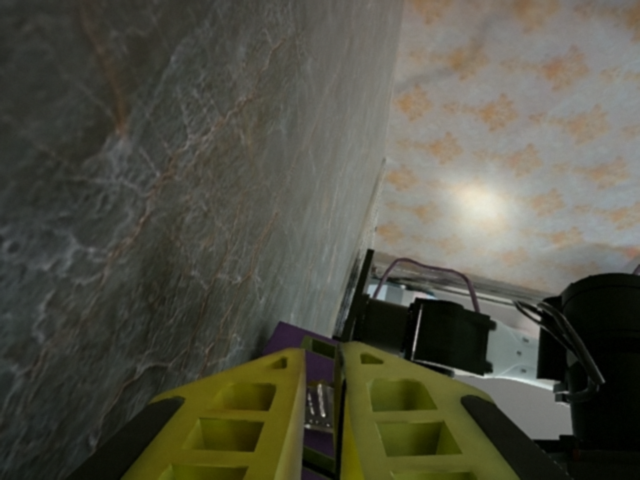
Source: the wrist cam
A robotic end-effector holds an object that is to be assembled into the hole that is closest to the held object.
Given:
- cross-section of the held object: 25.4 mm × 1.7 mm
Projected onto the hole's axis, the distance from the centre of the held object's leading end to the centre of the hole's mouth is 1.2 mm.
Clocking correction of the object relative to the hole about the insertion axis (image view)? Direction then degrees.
CW 12 deg
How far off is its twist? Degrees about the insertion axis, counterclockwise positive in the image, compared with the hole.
+12
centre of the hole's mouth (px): (303, 456)
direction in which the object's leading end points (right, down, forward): [0.03, 0.64, 0.77]
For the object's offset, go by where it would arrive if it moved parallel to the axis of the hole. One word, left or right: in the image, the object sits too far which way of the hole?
right
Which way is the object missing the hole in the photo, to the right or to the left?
It's missing it to the right.
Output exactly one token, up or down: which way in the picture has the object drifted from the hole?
up
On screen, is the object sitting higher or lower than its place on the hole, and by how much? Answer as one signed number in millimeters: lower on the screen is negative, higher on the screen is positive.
+8 mm
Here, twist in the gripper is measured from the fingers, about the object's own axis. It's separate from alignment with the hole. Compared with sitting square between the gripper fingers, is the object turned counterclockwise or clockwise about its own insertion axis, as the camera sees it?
Clockwise
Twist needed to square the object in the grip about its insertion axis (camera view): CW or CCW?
CCW
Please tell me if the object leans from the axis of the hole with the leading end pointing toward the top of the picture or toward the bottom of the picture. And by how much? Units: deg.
up, 4 deg
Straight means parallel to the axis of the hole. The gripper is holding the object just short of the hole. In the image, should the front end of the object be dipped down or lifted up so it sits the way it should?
down
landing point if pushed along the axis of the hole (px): (325, 431)
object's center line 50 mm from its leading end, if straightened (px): (324, 371)
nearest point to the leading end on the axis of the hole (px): (302, 455)
